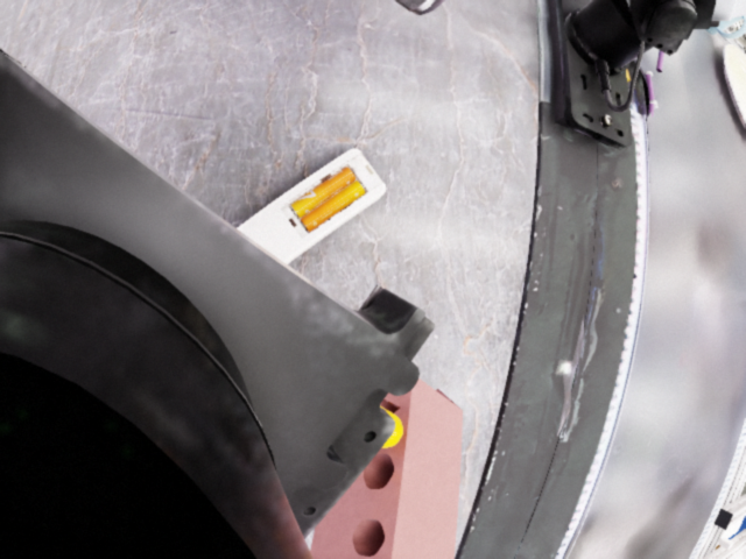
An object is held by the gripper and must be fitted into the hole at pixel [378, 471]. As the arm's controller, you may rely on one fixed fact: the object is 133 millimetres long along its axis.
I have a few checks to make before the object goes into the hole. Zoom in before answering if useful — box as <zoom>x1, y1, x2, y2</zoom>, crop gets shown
<zoom>300, 360, 460, 520</zoom>
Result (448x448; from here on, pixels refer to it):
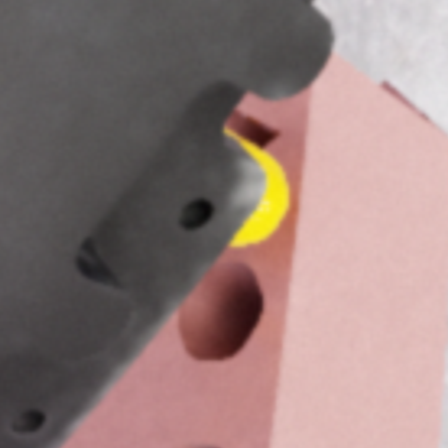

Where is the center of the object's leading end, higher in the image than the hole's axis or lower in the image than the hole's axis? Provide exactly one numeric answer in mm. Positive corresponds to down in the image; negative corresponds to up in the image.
-18.5

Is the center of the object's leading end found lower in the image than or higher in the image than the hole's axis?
Higher

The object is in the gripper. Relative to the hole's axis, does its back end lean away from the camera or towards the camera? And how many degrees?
13° away

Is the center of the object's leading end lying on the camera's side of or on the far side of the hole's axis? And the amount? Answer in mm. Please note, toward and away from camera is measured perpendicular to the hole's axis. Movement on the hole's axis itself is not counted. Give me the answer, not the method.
2.3 mm to the camera's side

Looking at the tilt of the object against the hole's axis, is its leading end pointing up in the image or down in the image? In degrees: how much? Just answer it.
2° down
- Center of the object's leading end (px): (271, 214)
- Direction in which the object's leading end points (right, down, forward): [0.76, 0.59, 0.29]
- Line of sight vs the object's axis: 57°
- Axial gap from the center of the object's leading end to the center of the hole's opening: 1.6 mm
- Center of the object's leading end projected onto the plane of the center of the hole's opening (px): (277, 217)
